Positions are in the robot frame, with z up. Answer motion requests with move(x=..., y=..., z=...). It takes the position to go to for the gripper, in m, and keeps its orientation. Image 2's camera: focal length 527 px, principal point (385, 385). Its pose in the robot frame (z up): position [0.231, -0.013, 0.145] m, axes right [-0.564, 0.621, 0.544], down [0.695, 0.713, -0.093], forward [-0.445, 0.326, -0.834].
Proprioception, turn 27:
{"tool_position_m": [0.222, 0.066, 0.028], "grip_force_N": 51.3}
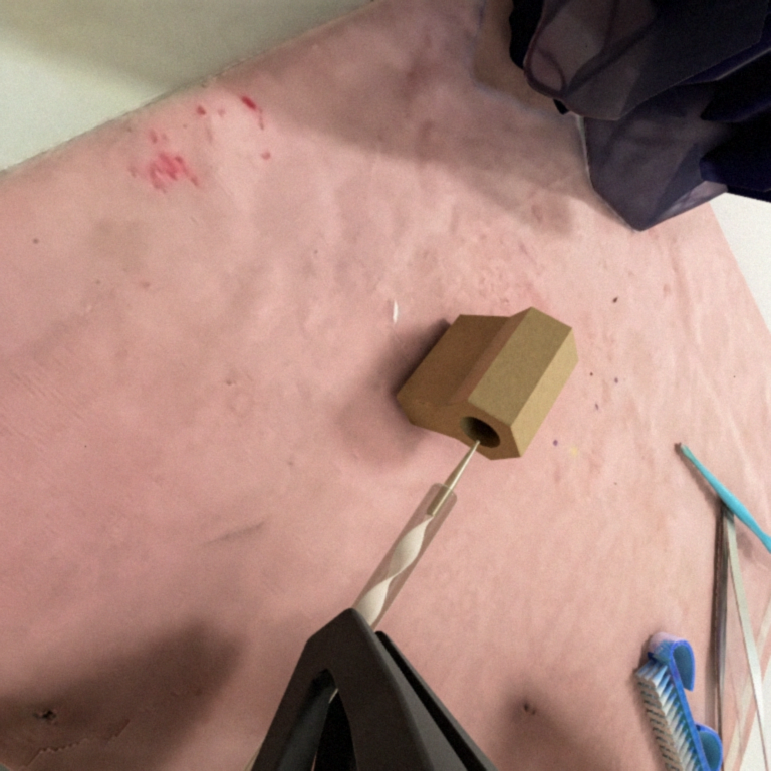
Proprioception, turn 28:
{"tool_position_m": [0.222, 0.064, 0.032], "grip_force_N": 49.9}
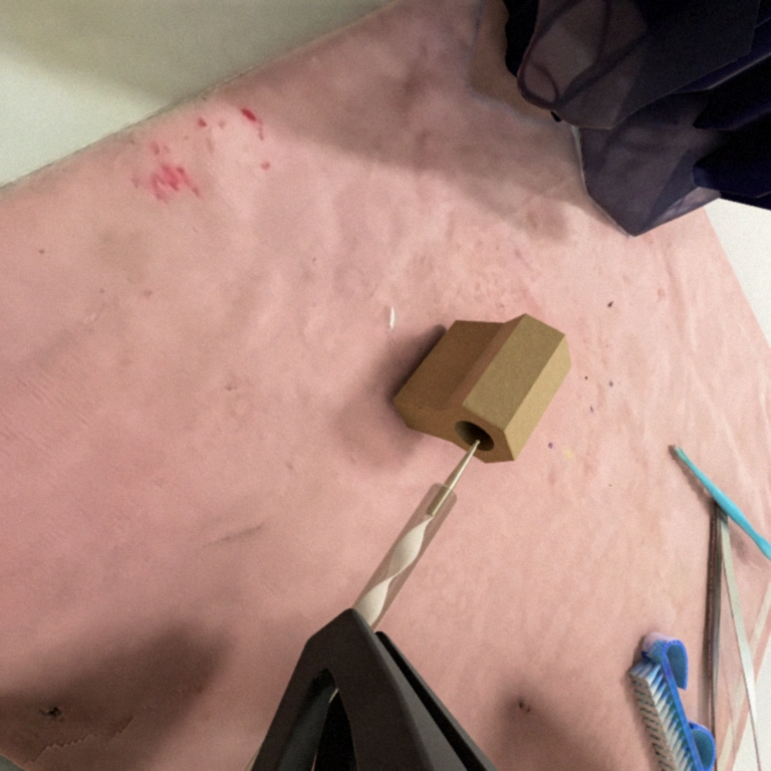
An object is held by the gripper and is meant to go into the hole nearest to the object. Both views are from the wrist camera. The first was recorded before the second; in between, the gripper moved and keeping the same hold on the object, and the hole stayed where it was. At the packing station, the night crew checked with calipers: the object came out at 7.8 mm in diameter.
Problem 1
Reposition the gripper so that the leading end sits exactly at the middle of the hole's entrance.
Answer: move(x=0.217, y=0.068, z=0.024)
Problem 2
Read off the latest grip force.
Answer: 49.9 N
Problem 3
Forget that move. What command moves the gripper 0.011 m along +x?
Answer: move(x=0.233, y=0.064, z=0.032)
